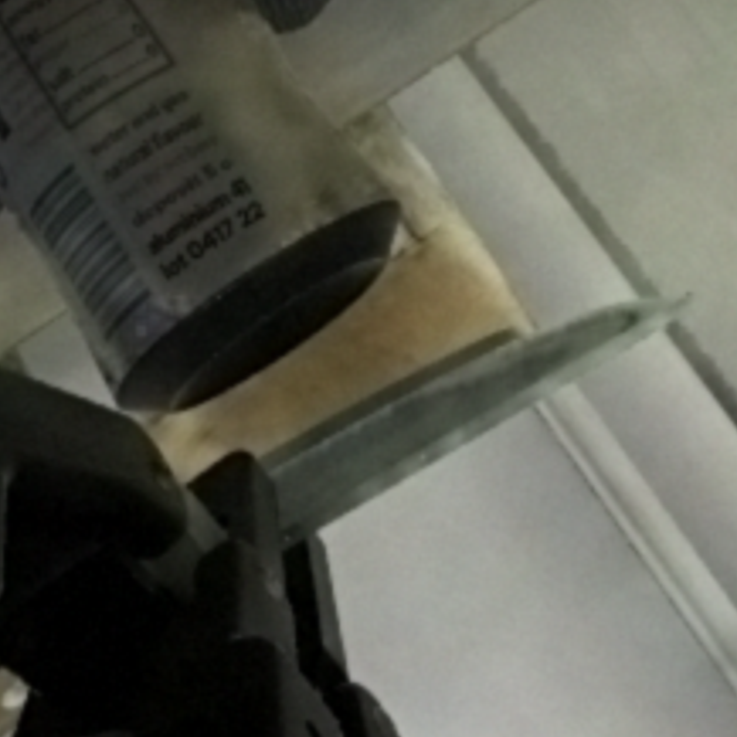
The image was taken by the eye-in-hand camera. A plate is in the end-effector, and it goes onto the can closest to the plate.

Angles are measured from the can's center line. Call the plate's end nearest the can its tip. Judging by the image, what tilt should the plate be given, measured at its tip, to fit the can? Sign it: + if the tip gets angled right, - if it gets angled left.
-6°
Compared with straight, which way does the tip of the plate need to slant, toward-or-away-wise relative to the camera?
Away from the camera
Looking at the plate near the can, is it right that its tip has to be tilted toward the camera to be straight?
No
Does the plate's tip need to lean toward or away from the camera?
It needs to lean away from the camera.
